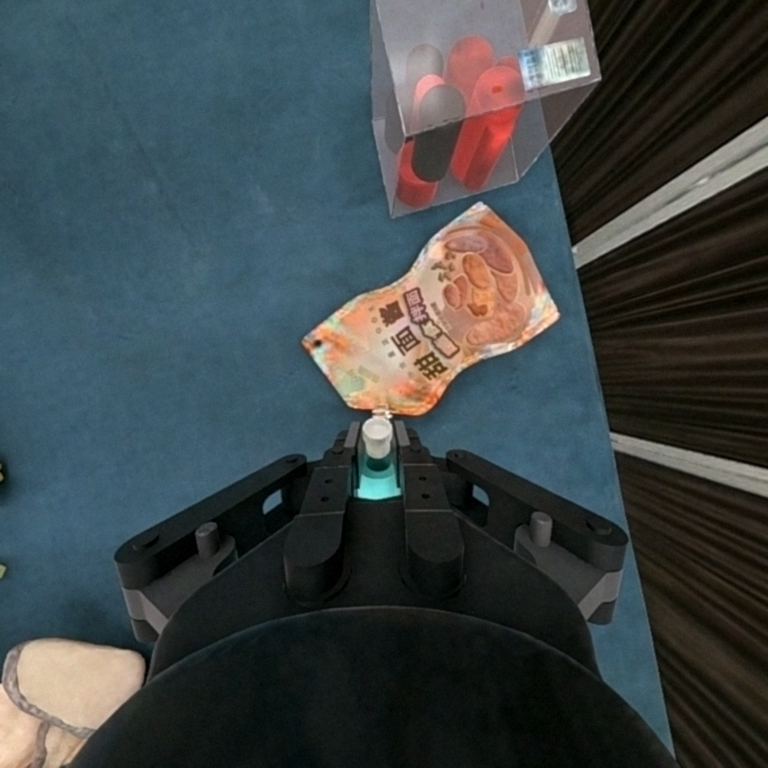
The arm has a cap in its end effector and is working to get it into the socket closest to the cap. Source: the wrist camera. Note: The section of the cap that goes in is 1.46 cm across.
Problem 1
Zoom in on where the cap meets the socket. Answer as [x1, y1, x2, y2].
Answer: [330, 410, 430, 510]
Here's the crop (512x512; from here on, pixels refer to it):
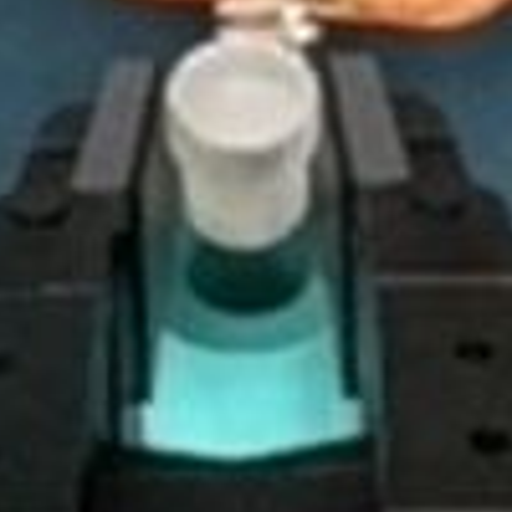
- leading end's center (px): (246,199)
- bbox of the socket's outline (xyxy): [184, 228, 311, 316]
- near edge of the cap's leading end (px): (247,250)
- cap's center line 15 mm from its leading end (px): (242,116)
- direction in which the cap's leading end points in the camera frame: [0.01, 0.78, 0.62]
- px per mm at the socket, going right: 8.3
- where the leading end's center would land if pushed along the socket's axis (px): (247,253)

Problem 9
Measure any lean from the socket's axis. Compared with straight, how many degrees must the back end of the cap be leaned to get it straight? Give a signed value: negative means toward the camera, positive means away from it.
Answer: +13°

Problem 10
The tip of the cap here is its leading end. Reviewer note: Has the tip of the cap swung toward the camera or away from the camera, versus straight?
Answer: The tip has swung 13° away from the camera.

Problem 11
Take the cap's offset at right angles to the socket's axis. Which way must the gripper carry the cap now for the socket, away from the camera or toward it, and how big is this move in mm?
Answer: Toward the camera, 3.1 mm.

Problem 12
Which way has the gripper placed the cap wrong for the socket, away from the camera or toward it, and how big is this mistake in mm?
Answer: Away from the camera, 3.1 mm.
